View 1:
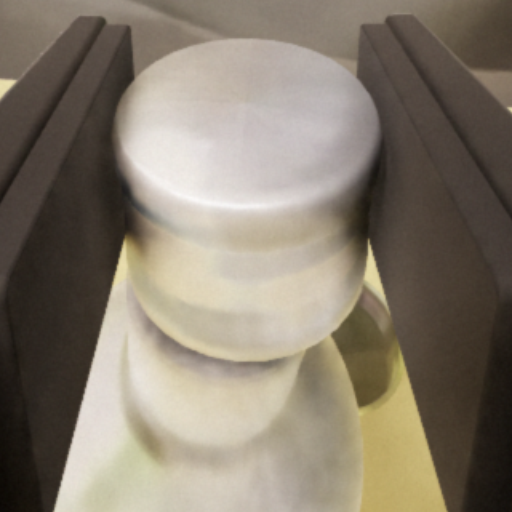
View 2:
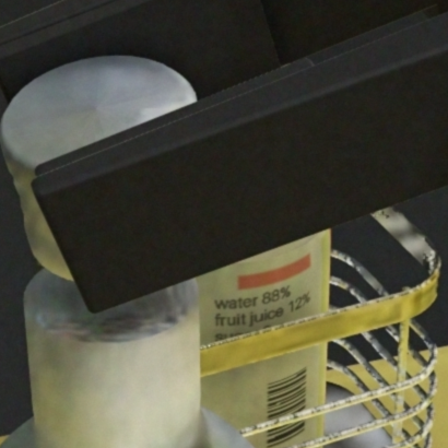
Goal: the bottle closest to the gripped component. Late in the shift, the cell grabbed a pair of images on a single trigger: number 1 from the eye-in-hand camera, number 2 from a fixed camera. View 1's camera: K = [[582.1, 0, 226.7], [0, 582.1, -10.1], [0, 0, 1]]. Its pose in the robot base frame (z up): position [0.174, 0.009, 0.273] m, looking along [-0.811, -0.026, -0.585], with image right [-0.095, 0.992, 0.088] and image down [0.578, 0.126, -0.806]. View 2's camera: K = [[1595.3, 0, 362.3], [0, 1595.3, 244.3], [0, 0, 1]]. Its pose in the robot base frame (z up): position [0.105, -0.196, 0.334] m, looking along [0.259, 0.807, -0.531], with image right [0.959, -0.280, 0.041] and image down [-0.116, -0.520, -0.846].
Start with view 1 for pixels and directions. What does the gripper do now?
Swing the gripped component's back end 7° right and 9° to the near side, pivoting on its lower end. Move the gripped component 2.2 mm left and 2.5 mm to the far side. Then guide it straight on.
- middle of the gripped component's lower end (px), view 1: (245, 249)
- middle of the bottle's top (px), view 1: (224, 272)
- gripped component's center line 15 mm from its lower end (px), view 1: (246, 156)
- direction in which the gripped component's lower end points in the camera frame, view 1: [0.01, 0.90, 0.44]
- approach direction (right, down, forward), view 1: [-0.09, 0.81, 0.58]
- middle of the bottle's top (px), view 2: (111, 294)
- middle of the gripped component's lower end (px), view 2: (124, 226)
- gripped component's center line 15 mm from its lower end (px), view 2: (105, 148)
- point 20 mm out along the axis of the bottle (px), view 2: (106, 183)
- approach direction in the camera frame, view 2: [-0.04, 0.85, 0.53]
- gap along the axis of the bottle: 11.0 mm
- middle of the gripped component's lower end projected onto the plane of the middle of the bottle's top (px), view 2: (126, 285)
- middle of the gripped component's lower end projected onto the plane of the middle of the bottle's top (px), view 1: (237, 293)
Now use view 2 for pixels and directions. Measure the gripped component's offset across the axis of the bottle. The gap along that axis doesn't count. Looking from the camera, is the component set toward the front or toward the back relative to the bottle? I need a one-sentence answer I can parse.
It is set toward the back.
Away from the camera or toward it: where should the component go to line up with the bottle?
Toward it
